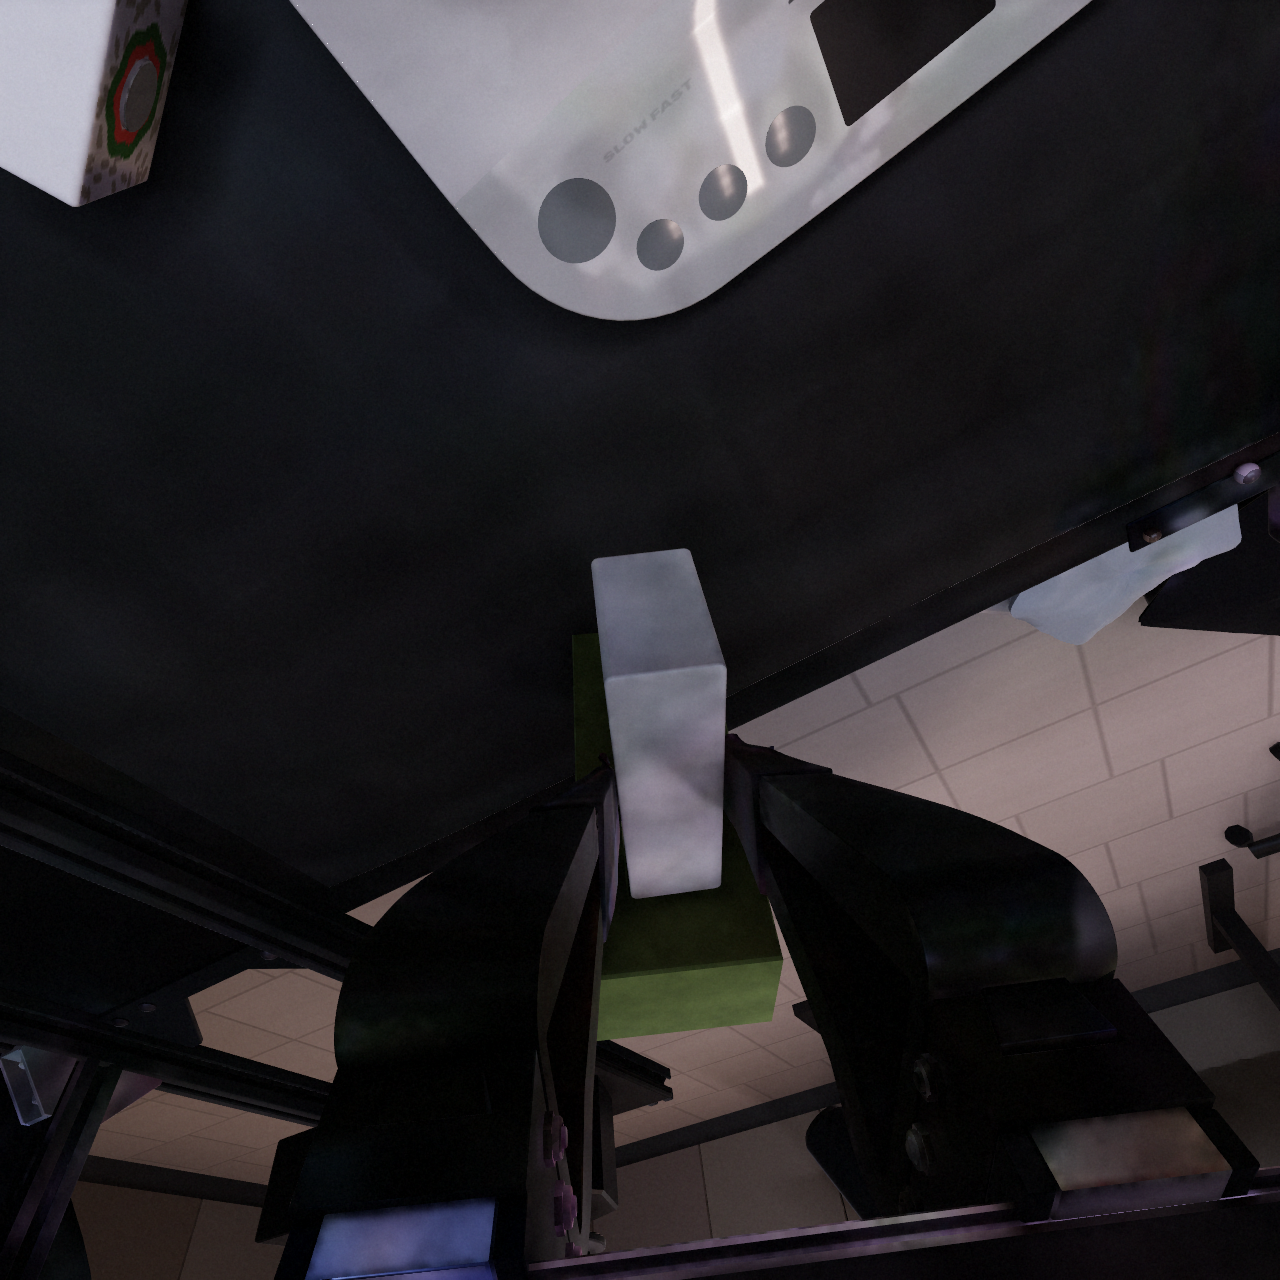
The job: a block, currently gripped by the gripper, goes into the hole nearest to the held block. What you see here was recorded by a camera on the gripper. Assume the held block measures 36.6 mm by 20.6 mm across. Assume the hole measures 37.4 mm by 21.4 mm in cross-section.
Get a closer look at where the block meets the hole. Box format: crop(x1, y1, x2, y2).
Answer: crop(440, 590, 940, 1090)
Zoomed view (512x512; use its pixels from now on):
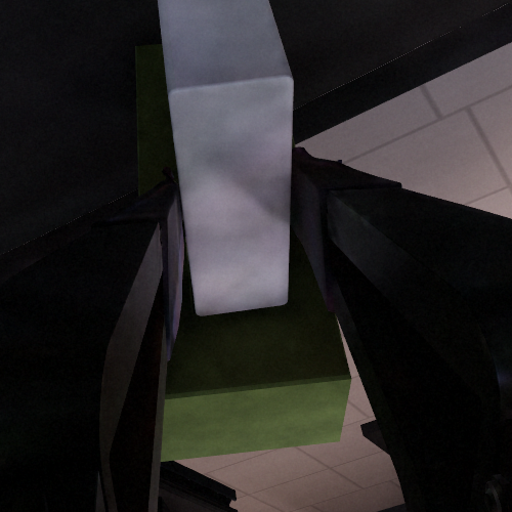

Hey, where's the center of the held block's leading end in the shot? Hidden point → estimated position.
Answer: [230, 242]

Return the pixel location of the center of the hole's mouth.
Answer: [229, 237]

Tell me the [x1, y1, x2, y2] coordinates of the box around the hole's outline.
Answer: [181, 173, 286, 313]

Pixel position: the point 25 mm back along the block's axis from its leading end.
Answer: [226, 174]

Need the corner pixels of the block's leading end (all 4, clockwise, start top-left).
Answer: [181, 188], [260, 178], [288, 305], [196, 318]

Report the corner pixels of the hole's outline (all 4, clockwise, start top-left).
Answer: [181, 181], [262, 173], [286, 303], [191, 313]

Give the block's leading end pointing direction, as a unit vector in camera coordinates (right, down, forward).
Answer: [0.06, 0.76, 0.64]

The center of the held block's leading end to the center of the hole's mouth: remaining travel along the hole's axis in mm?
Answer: 1.0 mm

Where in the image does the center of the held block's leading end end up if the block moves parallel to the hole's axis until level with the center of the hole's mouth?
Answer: [230, 244]

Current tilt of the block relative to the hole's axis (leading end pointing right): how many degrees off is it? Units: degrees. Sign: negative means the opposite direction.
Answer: +1

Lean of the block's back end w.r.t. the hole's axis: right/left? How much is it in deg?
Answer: left, 1°

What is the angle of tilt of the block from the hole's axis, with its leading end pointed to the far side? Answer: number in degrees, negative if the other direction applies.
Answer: -1

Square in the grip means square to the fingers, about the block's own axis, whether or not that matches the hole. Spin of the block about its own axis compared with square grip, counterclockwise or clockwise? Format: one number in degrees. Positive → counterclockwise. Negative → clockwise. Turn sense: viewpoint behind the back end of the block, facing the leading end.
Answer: +2

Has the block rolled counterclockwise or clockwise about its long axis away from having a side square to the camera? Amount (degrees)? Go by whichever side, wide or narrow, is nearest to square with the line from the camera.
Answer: counterclockwise, 5°

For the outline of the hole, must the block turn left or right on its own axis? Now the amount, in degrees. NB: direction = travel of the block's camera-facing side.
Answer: left, 2°

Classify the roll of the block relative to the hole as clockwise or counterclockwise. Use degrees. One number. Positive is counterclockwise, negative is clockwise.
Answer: +2
